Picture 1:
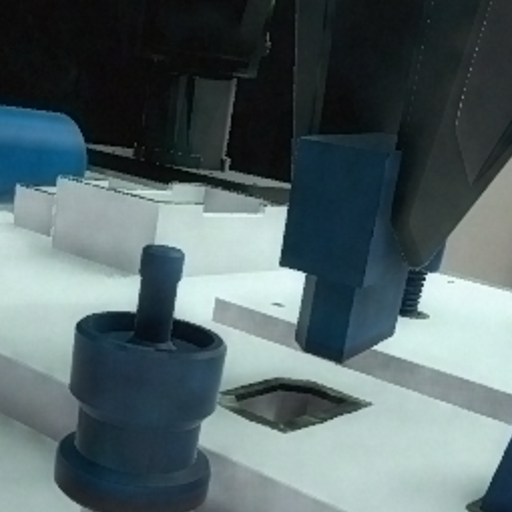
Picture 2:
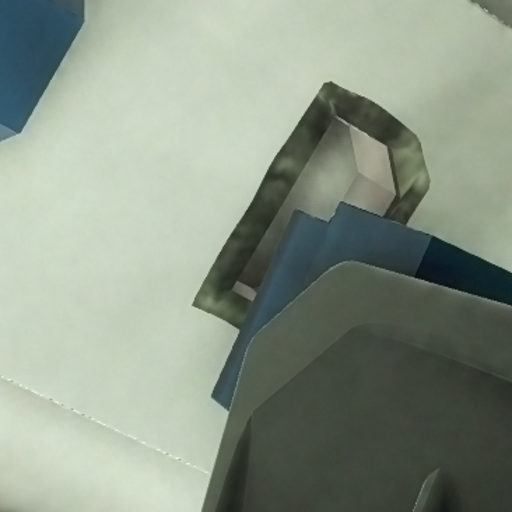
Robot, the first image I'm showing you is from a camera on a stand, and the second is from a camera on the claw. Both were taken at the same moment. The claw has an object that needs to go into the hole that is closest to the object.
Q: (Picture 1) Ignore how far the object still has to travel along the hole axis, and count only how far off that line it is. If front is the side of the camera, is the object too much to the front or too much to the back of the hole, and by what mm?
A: Too much to the back, 5.9 mm.
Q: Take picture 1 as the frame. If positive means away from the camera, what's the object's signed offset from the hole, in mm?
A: +5.9 mm
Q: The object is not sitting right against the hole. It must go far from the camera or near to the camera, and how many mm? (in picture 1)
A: Near to the camera, by 5.9 mm.
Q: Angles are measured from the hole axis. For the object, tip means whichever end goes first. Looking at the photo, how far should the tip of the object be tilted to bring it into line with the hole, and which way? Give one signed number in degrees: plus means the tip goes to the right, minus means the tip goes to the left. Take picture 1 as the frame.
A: -1.8°
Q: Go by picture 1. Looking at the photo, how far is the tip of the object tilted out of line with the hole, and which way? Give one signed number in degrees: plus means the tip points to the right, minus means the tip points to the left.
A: 1.8°
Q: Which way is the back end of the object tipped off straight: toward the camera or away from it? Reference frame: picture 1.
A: The back end is tipped toward the camera.
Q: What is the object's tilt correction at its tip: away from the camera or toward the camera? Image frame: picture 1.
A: The tip needs 5.2° toward the camera.
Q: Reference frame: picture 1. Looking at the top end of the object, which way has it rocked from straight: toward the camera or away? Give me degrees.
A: Toward the camera, 5.2°
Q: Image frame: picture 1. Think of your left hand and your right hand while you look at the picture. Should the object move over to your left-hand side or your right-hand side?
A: It should move over to the left-hand side.
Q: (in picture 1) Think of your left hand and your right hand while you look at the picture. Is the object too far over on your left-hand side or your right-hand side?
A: It's too far over on the right-hand side.
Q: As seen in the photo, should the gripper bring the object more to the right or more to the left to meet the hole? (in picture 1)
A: It should bring it more to the left.
